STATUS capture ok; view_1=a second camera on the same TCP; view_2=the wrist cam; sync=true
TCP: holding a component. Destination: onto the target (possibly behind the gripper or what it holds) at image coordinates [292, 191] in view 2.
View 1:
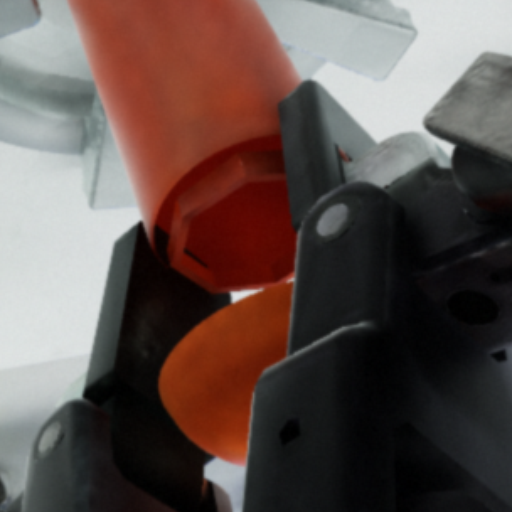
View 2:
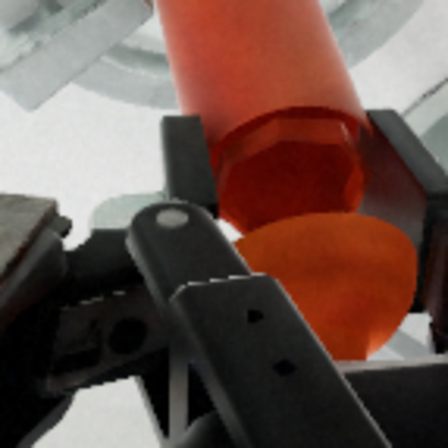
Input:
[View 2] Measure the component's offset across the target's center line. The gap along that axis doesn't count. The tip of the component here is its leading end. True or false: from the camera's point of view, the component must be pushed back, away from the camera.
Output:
True
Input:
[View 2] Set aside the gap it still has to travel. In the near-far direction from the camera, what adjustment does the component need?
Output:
Move it farther from the camera.
